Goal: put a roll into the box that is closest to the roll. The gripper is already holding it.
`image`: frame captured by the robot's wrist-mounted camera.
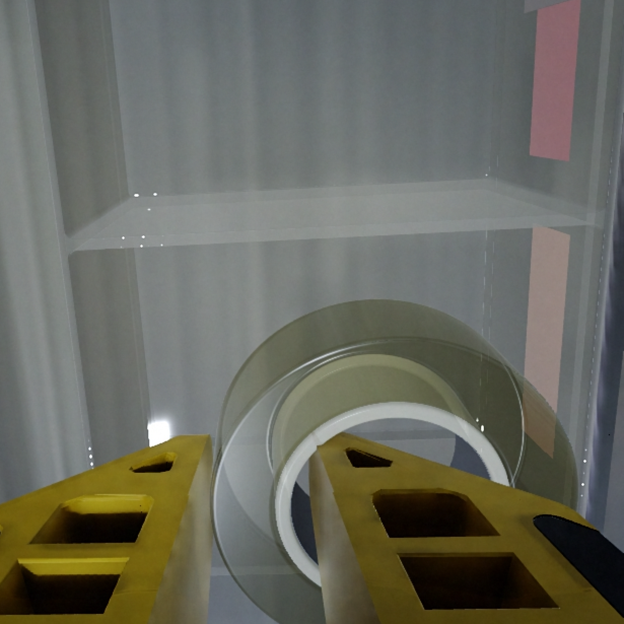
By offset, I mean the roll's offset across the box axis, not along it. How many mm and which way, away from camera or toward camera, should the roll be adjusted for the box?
2.8 mm toward the camera.
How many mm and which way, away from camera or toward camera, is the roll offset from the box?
2.8 mm away from the camera.
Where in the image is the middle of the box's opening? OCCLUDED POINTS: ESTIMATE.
[333, 413]
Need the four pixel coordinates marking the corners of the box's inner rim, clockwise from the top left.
[65, 250], [606, 222], [576, 560], [107, 571]
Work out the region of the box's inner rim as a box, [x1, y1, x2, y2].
[65, 222, 606, 571]
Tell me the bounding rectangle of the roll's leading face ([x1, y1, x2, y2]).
[216, 297, 525, 571]
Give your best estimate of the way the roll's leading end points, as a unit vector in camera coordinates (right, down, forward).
[0.03, -0.25, 0.97]
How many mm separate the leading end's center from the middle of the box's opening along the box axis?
8.1 mm
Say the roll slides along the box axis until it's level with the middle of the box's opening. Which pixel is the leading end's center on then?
[361, 419]
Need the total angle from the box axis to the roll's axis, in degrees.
1°
